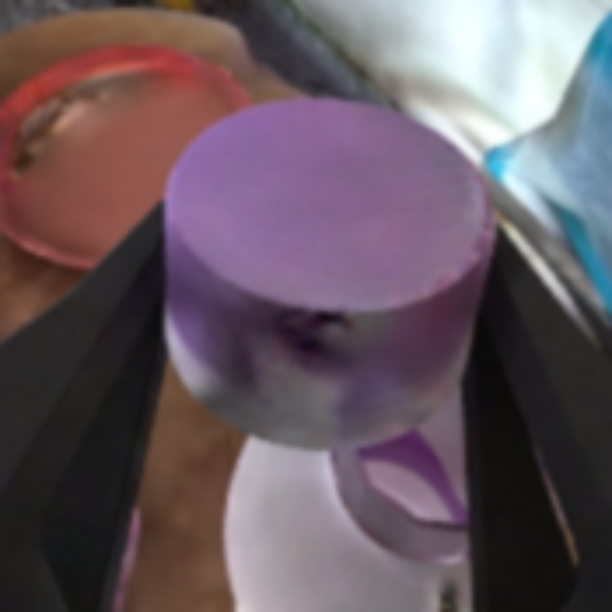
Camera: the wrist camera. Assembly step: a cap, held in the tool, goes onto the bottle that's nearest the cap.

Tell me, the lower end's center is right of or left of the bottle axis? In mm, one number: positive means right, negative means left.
-27
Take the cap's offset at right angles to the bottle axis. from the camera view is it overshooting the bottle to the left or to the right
to the left
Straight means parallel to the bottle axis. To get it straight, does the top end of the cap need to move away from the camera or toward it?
Toward
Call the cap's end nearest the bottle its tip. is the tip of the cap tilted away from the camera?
no
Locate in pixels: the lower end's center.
[318, 316]
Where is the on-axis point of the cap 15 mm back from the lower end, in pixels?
[325, 251]
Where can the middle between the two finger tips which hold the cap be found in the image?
[324, 234]
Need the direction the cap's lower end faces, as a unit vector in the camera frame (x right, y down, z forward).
[-0.07, 0.77, 0.63]
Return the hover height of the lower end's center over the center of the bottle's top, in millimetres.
41
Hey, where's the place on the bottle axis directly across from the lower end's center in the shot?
[490, 337]
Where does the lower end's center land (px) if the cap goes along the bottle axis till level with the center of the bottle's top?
[309, 403]
